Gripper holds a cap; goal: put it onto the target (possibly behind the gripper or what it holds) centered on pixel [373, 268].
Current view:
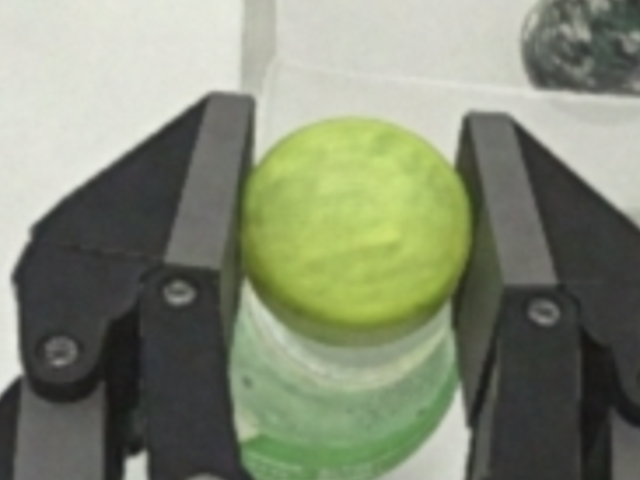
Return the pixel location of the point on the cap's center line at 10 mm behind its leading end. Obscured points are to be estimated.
(356, 217)
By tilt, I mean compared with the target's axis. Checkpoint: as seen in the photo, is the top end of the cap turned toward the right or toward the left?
left
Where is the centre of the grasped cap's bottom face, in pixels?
(352, 243)
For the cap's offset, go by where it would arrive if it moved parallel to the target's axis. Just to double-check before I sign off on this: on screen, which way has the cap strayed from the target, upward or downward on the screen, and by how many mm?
Upward, 2 mm
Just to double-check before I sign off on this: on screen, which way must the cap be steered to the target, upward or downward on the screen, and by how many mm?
Downward, 2 mm
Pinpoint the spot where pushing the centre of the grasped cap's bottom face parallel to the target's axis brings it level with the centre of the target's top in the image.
(346, 250)
